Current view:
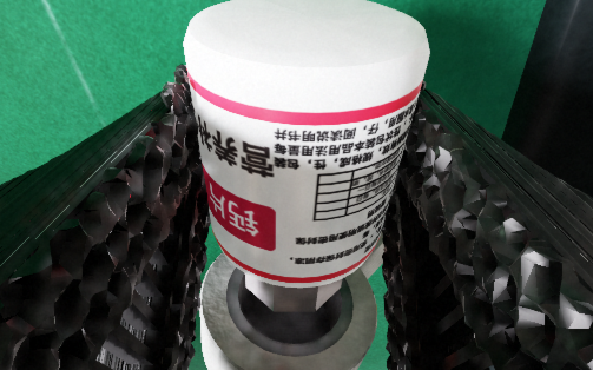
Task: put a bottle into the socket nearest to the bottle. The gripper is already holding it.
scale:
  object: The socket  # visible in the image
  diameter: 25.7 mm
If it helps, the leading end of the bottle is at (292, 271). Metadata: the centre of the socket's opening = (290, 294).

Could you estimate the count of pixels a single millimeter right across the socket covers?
4.1

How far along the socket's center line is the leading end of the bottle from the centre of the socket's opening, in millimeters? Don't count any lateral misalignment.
3.3 mm

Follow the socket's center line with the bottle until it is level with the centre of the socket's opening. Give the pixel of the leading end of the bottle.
(291, 279)

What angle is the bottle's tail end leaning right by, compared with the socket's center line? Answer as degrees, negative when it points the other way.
-6

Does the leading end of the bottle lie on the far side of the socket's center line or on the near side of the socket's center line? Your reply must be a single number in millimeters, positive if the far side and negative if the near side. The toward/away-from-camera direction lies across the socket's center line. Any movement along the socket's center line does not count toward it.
4.4

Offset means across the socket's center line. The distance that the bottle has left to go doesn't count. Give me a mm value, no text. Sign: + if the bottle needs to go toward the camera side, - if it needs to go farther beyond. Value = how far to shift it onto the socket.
4.4
